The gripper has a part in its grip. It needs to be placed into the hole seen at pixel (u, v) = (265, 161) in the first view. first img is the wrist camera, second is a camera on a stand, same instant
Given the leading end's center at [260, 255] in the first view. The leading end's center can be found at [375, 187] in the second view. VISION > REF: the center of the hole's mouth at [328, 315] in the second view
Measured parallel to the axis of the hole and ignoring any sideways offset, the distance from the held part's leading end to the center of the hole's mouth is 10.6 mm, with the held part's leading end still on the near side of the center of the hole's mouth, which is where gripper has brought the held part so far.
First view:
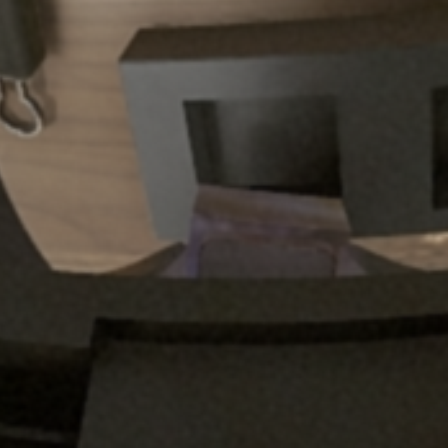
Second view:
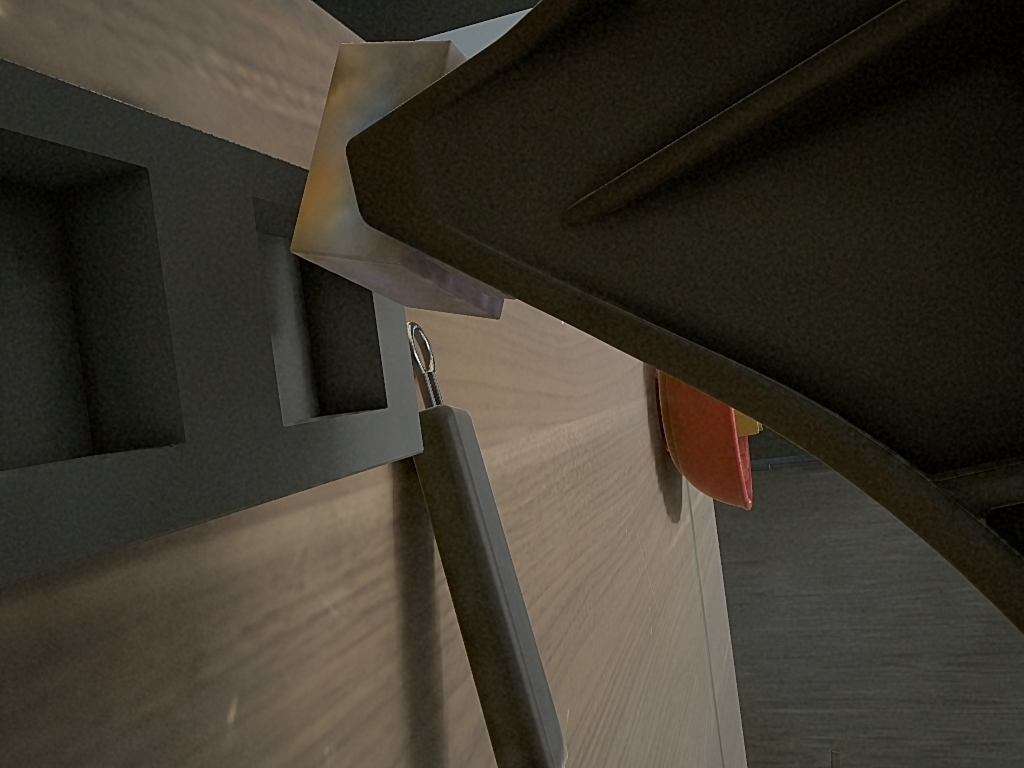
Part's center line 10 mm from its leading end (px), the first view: [261, 273]
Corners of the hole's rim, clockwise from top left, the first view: [182, 100], [335, 93], [344, 216], [203, 219]
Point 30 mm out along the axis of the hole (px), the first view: [248, 245]
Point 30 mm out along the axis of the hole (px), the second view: [499, 285]
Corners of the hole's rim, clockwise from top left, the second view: [251, 196], [363, 226], [388, 408], [283, 426]
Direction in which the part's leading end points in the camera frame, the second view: [-0.89, -0.16, 0.43]
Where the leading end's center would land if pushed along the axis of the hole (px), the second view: [318, 200]
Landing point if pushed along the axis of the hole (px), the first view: [266, 226]
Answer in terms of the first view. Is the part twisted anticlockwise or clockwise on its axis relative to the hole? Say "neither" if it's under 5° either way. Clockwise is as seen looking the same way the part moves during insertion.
Clockwise
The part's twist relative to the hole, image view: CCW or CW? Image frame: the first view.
CW
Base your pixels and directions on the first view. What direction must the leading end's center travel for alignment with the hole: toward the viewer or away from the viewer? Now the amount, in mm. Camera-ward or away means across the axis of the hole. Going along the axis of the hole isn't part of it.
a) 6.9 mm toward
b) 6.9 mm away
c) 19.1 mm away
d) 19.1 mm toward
d
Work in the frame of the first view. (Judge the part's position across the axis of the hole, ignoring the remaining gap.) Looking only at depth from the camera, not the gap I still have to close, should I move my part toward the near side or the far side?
Toward the near side.
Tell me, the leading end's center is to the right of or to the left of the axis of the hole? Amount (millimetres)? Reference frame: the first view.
3.0 mm right
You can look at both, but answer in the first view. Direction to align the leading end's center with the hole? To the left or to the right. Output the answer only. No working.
Left
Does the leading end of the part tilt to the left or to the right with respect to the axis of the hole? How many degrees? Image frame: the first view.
4.3° left
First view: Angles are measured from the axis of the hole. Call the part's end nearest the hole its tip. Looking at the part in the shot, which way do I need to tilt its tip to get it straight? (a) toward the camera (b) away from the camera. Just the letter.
a
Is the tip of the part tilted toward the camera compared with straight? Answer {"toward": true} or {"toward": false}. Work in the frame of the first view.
{"toward": false}
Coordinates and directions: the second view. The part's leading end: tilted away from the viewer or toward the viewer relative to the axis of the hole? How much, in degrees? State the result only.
11.5° away
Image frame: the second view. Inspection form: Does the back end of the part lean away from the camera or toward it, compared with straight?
The back end leans 11.5° toward the camera.
